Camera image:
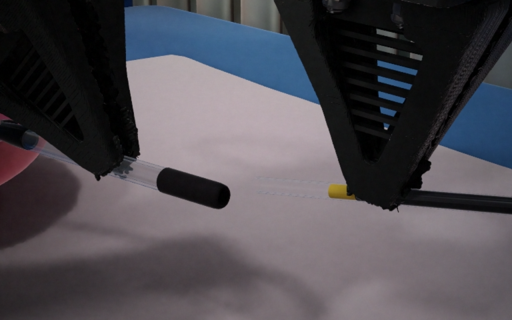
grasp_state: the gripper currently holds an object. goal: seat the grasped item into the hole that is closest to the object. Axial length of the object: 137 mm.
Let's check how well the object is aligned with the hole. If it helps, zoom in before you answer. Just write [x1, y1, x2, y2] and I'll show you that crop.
[180, 110, 330, 260]
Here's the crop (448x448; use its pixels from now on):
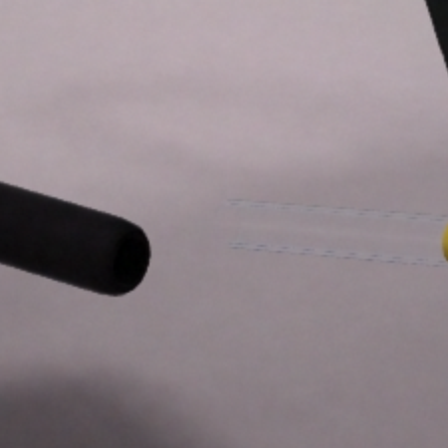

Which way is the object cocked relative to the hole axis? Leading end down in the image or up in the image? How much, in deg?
11 deg down

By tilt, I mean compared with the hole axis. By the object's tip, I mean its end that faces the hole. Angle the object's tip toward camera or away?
toward

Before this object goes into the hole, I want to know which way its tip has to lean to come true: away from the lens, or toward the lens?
Toward the lens

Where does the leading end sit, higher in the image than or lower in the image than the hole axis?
higher

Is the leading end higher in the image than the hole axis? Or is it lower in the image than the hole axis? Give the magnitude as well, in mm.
7.9 mm higher

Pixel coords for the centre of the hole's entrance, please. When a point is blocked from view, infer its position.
[128, 261]

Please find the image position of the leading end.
[226, 223]

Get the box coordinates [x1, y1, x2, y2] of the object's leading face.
[212, 199, 240, 247]

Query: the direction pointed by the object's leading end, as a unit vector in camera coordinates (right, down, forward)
[-0.80, -0.05, 0.59]

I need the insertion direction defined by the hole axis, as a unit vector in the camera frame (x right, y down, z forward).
[-0.79, -0.25, 0.55]

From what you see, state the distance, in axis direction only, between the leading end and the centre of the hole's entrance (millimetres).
11.8

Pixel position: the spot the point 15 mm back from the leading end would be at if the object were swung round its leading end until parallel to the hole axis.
[331, 257]

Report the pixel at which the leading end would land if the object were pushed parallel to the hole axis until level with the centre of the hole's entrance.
[147, 197]
